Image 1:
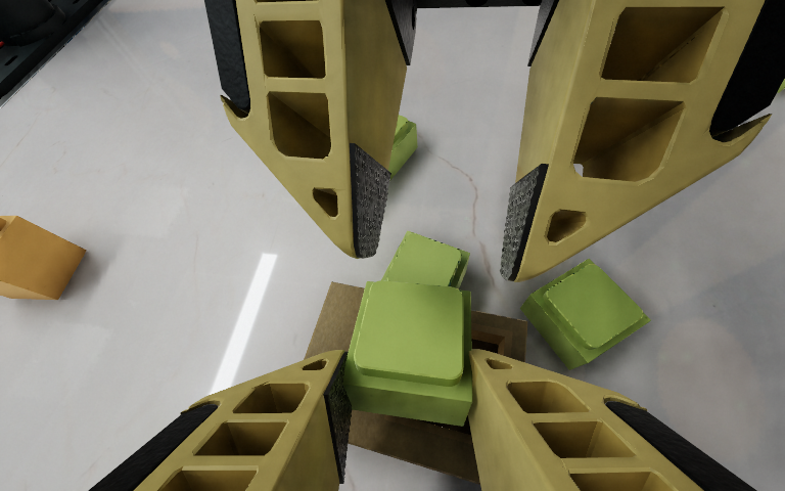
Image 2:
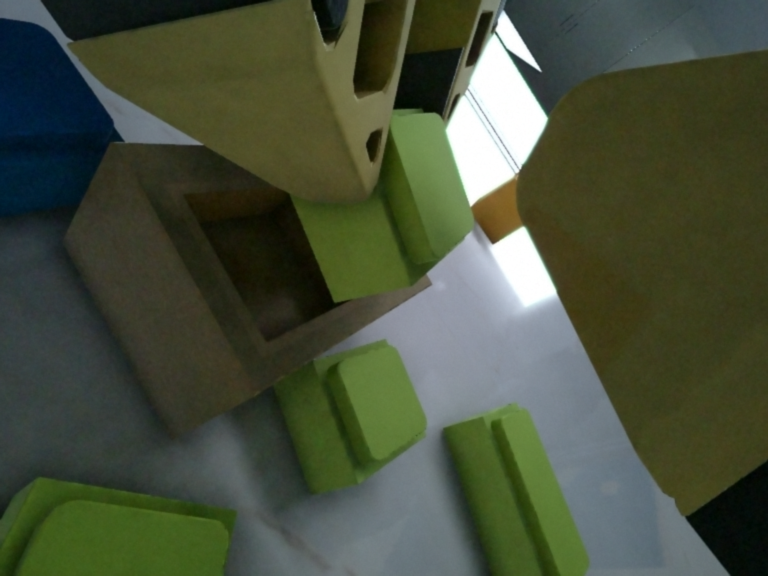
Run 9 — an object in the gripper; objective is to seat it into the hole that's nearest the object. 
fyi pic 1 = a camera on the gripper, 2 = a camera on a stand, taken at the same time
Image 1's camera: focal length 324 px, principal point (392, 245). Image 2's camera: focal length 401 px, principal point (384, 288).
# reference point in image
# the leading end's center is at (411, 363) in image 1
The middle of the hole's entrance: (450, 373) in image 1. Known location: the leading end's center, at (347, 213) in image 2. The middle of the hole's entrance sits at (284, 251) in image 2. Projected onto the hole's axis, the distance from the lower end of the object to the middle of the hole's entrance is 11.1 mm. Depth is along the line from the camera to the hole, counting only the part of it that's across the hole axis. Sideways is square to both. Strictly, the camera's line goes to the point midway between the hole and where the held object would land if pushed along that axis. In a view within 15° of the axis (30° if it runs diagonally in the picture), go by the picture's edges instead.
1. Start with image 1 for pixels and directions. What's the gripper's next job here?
Swing the object's rear end 4 deg to the left and 16 deg toward the bottom of the picture, pivoting on its leading end. Roll it 7 deg clockwise, as seen from its rear end. Move the object 12 mm to the right and 2 mm toward the bottom of the picture. Then slide it straight in.
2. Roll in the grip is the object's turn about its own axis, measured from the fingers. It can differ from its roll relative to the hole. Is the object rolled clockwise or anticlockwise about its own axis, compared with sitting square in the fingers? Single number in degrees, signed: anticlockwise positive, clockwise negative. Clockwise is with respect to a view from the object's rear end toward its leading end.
-8
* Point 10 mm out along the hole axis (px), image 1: (452, 369)
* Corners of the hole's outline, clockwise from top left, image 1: (414, 317), (505, 336), (495, 442), (392, 413)
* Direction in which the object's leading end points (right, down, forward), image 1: [0.04, 0.70, 0.72]
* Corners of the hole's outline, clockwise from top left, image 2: (182, 194), (298, 184), (362, 294), (266, 342)
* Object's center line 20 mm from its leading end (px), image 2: (422, 186)
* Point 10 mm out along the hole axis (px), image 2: (311, 228)
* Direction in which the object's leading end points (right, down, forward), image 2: [-0.81, 0.17, 0.56]
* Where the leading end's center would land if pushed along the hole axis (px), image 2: (318, 237)
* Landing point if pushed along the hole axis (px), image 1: (413, 368)
